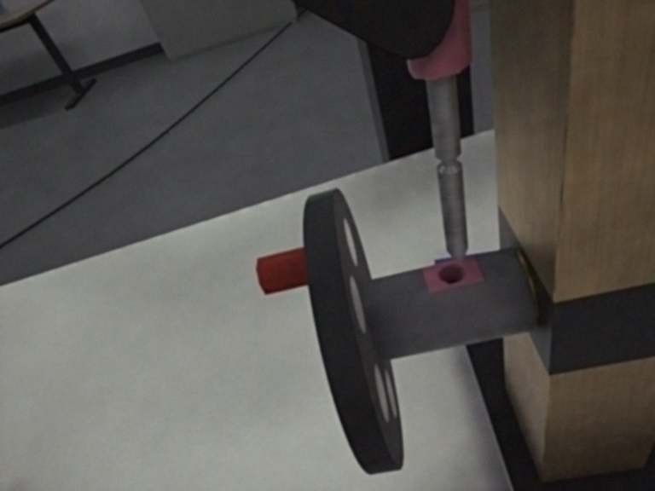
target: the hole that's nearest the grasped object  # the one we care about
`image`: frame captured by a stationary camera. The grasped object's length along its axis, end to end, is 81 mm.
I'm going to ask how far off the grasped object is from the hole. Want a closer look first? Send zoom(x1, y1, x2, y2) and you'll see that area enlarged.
zoom(390, 160, 550, 320)
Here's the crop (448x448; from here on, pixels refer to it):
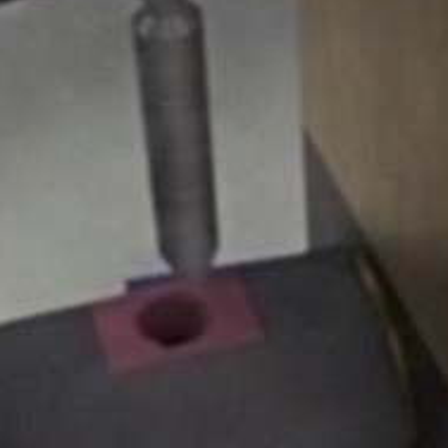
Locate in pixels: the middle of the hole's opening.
[173, 318]
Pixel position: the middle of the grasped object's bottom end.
[190, 271]
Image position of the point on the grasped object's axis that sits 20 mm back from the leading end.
[175, 115]
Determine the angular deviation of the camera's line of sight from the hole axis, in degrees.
43.8°
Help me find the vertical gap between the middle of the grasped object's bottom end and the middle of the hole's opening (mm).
9.4 mm
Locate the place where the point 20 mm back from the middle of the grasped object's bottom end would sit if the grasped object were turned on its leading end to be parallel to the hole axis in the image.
[171, 114]
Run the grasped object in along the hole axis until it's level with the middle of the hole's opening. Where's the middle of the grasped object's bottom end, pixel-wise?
[198, 334]
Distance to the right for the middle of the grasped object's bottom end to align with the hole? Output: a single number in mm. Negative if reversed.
-2.4
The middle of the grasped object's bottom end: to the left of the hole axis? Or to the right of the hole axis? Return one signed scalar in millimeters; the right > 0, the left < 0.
2.4
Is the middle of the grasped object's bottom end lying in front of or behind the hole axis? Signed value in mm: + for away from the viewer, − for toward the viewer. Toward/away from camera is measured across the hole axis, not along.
-2.7
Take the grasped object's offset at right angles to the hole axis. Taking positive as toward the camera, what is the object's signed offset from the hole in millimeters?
+2.7 mm
